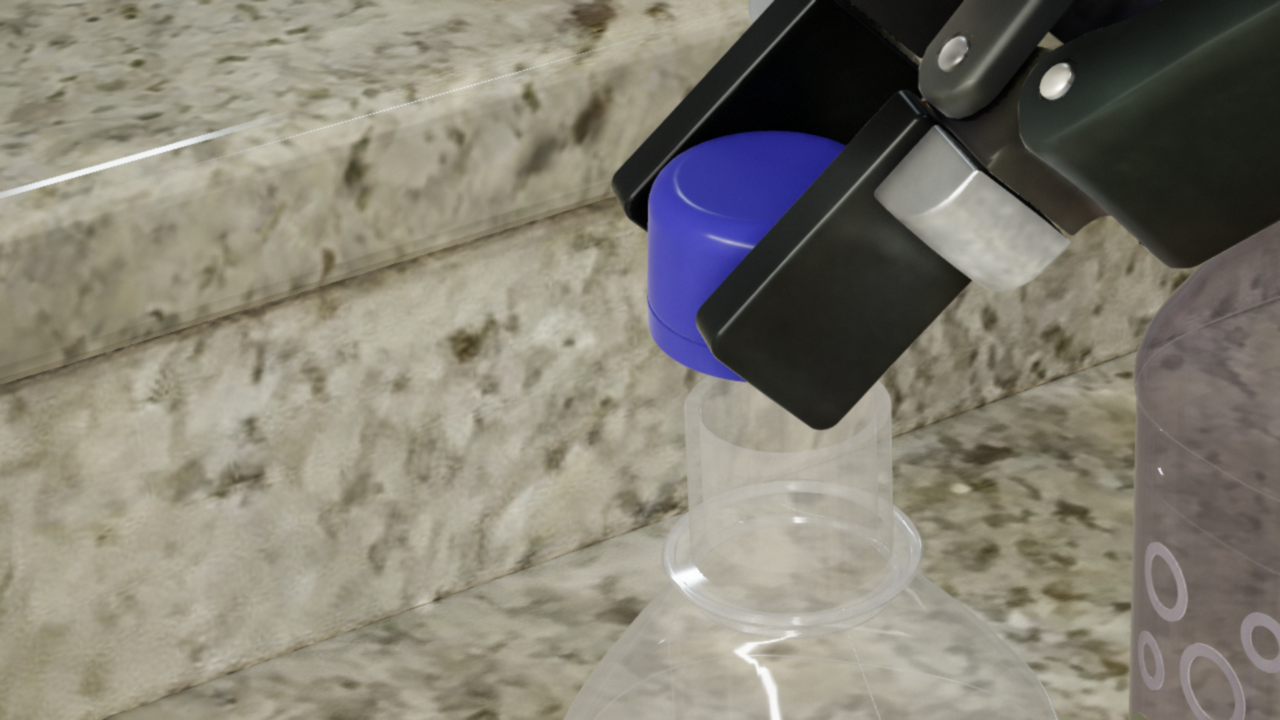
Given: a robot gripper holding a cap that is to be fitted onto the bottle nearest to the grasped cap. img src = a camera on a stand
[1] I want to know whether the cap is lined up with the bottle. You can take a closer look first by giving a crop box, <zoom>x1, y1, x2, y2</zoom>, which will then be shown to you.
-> <zoom>540, 100, 1000, 560</zoom>
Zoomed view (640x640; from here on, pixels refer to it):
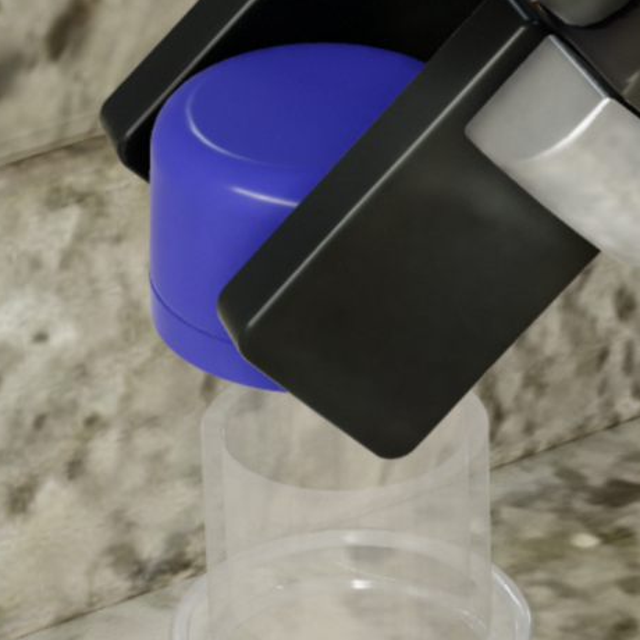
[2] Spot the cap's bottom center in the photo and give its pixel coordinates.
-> [320, 306]
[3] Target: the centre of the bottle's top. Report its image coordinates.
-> [344, 426]
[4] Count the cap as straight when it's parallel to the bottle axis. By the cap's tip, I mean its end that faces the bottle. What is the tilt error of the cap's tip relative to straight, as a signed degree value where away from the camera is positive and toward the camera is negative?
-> +2°
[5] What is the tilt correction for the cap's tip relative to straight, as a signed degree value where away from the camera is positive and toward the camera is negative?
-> -2°
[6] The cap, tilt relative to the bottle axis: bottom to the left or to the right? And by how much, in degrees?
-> Left, 1°
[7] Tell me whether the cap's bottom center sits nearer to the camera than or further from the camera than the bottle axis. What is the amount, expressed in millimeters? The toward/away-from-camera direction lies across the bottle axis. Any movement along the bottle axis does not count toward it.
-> Further, 6 mm
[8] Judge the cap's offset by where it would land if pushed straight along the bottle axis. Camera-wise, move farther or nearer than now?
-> Nearer
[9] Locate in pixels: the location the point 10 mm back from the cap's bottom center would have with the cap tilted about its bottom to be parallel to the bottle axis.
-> [317, 205]
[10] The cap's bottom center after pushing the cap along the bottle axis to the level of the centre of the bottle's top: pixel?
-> [323, 389]
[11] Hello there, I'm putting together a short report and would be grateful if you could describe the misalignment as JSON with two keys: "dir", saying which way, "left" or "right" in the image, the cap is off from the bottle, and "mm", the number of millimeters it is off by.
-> {"dir": "left", "mm": 2}
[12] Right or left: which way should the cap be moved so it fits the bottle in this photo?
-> right
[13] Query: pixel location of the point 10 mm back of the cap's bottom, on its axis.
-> [319, 207]
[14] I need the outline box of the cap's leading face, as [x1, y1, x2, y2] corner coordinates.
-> [150, 221, 491, 396]
